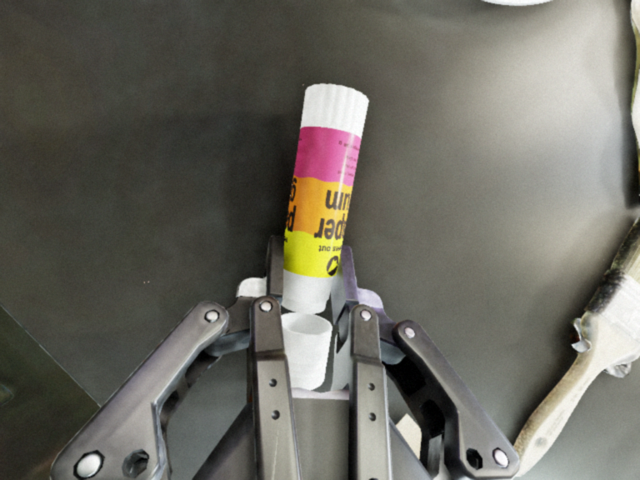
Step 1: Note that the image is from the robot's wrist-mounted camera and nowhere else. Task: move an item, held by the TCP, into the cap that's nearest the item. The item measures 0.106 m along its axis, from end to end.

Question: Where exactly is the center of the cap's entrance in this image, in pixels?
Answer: (304, 322)
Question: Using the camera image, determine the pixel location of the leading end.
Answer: (302, 304)
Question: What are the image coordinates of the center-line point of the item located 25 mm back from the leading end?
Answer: (309, 260)
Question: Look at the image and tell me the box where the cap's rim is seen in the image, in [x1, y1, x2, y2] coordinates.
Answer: [278, 313, 330, 334]
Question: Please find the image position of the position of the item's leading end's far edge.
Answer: (303, 296)
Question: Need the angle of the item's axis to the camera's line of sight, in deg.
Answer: 67.9
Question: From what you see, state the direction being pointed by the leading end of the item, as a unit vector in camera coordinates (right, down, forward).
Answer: [-0.17, 0.97, 0.16]
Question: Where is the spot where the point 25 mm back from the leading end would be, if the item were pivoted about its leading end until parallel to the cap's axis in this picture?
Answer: (308, 259)
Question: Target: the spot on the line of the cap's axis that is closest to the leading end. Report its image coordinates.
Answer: (307, 305)
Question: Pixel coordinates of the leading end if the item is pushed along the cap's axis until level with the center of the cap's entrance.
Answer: (300, 322)
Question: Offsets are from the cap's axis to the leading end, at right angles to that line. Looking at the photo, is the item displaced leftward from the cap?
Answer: Yes
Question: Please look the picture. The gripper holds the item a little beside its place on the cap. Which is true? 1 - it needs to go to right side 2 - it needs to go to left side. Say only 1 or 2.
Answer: 1
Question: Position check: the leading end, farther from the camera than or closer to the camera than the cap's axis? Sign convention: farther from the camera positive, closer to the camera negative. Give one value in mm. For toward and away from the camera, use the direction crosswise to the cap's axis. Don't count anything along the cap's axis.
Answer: -0.2
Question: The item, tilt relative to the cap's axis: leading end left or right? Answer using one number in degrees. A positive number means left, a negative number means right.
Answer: 1.3
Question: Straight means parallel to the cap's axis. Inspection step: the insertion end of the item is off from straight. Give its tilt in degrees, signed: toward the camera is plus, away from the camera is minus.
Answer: -3.4°
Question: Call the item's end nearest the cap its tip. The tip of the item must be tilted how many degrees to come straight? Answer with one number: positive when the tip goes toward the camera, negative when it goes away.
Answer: +3.4°
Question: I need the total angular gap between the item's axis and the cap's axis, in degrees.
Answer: 3.7
